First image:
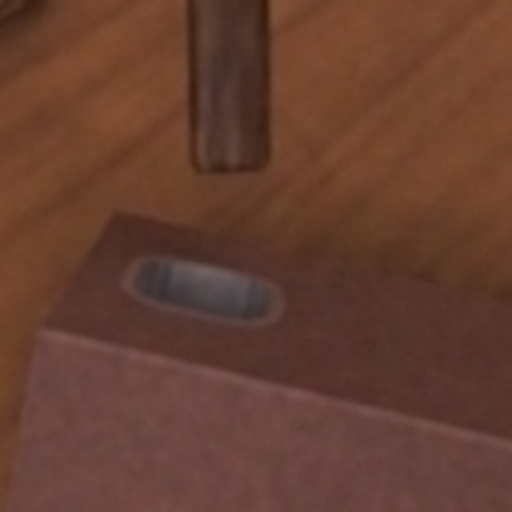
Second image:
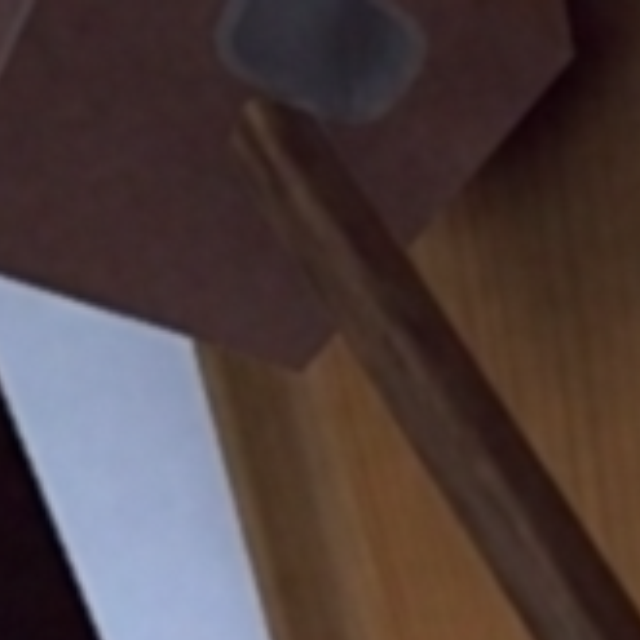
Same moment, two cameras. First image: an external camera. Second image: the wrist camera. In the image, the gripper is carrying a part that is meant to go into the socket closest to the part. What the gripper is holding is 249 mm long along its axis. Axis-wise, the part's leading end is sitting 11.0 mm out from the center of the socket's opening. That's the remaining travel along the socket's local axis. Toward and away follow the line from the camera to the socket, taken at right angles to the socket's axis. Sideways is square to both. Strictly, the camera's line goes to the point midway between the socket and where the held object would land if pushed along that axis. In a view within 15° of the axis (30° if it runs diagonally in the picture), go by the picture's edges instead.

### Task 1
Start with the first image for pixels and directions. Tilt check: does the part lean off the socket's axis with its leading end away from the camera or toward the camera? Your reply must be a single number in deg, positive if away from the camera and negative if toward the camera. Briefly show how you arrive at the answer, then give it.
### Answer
If it were straight, the part would be seen about 75° from end-on
It's seen about 91° from end-on
Its back end leans 91 - 75 = 16° away from the camera, so its leading end points toward the camera
So: -16

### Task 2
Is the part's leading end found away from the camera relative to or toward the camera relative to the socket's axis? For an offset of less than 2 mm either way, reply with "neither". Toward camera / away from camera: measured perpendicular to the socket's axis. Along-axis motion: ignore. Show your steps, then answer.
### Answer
The first image: leading end at (231, 172), socket at (204, 289)
The second image: leading end at (271, 132), socket at (323, 46)
Let g be the gap along the axis, d the offset away from the first image's camera, and s the offset to the right in the first image
s ≈ 0.0 mm
In the first image it looks 8.9 mm out along the axis: 0.95 g + 0.32 d = 8.9
In the second image it looks -4.0 mm across the axis (right is positive): 0.9 d - 0.43 s = -4.0
Solving: g = 10.9 mm, d = -4.4 mm
So: Toward

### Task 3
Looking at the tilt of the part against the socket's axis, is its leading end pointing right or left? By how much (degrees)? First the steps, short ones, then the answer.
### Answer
Leading end at (231, 172)
10 mm back along its center line: (228, 33)
If it were straight, that would be at (261, 38)
The difference has a component of 33.4 px left
At about 13.48 px/mm, that's 33.4 / 13.48 = 2.5 mm
Its back end leans asin(2.5 / 10) = 14° that way, so its leading end points right
So: Right, 14 deg

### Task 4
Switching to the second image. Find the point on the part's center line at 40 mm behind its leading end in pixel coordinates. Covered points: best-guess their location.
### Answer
(539, 550)

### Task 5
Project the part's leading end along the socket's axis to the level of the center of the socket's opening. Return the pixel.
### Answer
(261, 17)

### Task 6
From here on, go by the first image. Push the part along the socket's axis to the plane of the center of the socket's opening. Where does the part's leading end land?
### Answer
(200, 307)
